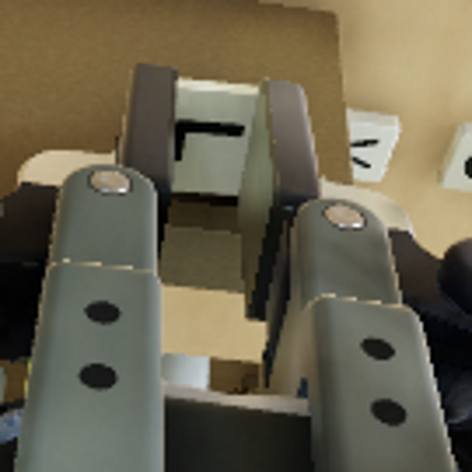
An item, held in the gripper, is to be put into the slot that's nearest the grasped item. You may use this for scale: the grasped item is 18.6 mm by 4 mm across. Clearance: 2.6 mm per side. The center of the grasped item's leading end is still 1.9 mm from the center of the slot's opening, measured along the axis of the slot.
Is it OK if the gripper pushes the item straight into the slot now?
No. Tilt the item's tail end 20° to the near side, pivoting on its leading end. Roll it 7° clockwise, as seen from its tail end. Shift the item 4.5 mm right and 3.7 mm to the far side. Then push it straight in.

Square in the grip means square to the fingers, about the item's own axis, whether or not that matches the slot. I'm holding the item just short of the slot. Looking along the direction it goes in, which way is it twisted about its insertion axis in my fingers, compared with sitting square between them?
Counterclockwise
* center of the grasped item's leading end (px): (196, 188)
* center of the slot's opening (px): (223, 186)
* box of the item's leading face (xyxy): [139, 179, 252, 198]
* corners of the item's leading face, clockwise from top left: (139, 179), (247, 187), (252, 198), (142, 190)
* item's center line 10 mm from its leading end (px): (205, 134)
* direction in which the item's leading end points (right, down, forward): [-0.18, 0.89, 0.42]
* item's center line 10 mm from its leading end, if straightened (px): (204, 146)
